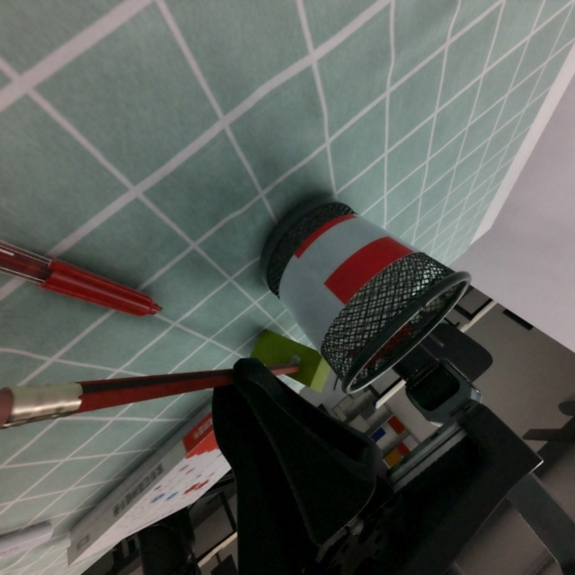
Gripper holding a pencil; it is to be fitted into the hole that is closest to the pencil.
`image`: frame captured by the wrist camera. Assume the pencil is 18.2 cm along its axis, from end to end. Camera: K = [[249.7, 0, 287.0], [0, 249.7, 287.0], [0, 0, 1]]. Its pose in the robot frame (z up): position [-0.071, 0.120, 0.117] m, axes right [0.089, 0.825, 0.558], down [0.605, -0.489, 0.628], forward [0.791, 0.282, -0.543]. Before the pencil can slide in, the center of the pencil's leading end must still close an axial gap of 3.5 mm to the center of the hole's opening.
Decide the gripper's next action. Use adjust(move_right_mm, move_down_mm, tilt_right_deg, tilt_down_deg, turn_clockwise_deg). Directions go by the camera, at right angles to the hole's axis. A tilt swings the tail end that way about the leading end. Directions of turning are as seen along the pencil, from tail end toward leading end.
adjust(-0.8, -6.7, 3, -12, 0)
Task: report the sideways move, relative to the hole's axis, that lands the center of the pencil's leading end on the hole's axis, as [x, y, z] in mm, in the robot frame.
[-0.9, 3.1, -5.9]
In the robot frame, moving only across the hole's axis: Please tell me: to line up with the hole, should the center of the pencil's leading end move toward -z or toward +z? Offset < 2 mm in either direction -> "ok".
-z
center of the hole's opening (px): [295, 360]
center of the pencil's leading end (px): [295, 367]
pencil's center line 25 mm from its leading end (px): [284, 369]
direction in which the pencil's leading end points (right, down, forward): [0.35, 0.25, 0.90]
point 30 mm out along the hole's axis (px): [284, 352]
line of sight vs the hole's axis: 20°
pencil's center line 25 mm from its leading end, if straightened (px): [285, 361]
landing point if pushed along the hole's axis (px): [296, 368]
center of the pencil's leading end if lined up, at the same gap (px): [294, 359]
